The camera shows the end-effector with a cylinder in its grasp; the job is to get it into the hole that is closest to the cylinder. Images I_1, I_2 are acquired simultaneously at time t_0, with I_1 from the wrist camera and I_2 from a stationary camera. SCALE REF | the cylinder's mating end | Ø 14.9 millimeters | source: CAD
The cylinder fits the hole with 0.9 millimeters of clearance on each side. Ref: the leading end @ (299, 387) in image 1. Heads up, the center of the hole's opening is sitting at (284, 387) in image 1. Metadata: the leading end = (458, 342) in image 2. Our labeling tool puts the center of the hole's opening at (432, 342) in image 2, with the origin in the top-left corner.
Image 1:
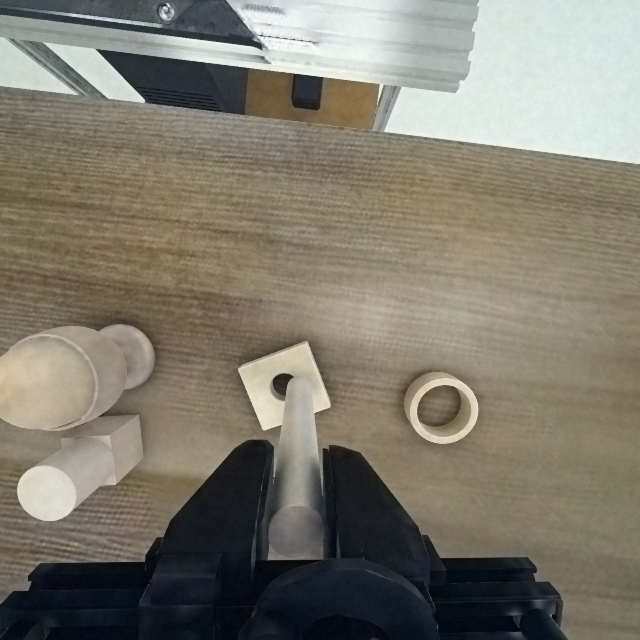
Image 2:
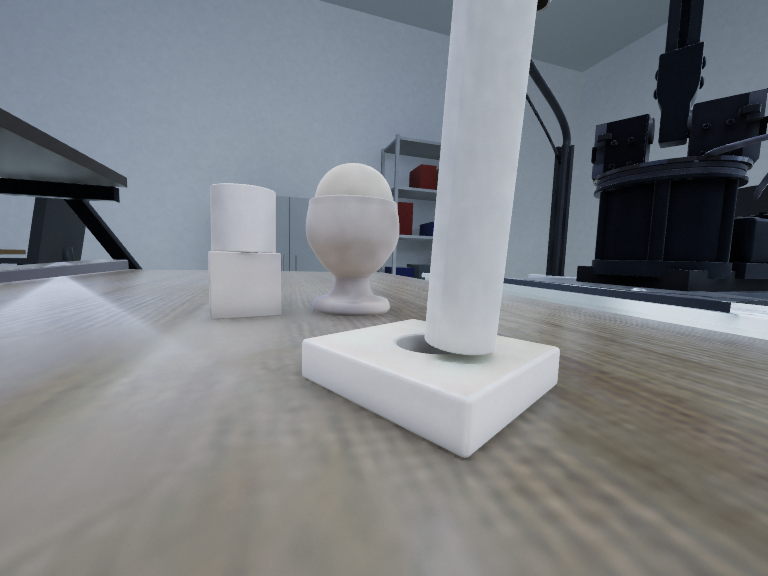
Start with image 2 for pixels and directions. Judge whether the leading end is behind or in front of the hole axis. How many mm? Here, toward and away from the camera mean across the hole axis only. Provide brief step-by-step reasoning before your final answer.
Image 2: leading end at (458, 342), hole at (432, 342)
Image 1: leading end at (299, 387), hole at (284, 387)
Let g be the gap along the axis, d the offset away from image 2's camera, and s the offset to the right in image 2
s ≈ 6.0 mm
In image 2 it looks 0.4 mm out along the axis: 0.97 g + 0.25 d - 0.01 s = 0.4
In image 1 it looks 8.5 mm across the axis (right is positive): -0.96 d + 0.27 s = 8.5
Solving: g = 2.3 mm, d = -7.2 mm
Final answer: 7.2 mm in front
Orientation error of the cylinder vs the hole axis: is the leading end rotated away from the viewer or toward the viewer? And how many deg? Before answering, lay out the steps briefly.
If it were straight, the cylinder would be seen about 76° from end-on
It's seen about 73° from end-on
Its rear end leans 76 - 73 = 3° toward the viewer, so its leading end points away from the viewer
Final answer: 3° away
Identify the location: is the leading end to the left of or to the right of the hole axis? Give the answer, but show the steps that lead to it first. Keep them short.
Leading end at (458, 342), hole at (432, 342)
Gap along the axis ≈ 2.3 mm
Pushed straight in, it lands at (458, 353)
Its miss has a component of 26.8 px to the right
Scale that way ≈ 4.47 px/mm
Offset = 26.8 / 4.47 = 6.0 mm
Final answer: Right
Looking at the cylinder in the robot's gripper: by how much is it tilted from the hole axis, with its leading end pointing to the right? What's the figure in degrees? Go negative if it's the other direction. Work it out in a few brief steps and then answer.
Leading end at (458, 342)
50 mm back along its center line: (489, 90)
If it were straight, that would be at (471, 97)
The difference has a component of 16.4 px to the right
At about 5.34 px/mm, that's 16.4 / 5.34 = 3.1 mm
Its rear end leans asin(3.1 / 50) = 4° that way, so its leading end points to the left
Final answer: -4
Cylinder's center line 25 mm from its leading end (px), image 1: (299, 401)
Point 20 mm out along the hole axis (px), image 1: (280, 398)
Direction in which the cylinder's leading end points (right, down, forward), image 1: [-0.07, -0.09, 0.99]
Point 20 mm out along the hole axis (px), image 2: (435, 259)
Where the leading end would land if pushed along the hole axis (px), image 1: (299, 386)
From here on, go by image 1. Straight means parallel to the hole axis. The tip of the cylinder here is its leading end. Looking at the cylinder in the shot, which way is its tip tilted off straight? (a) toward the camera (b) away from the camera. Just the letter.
b
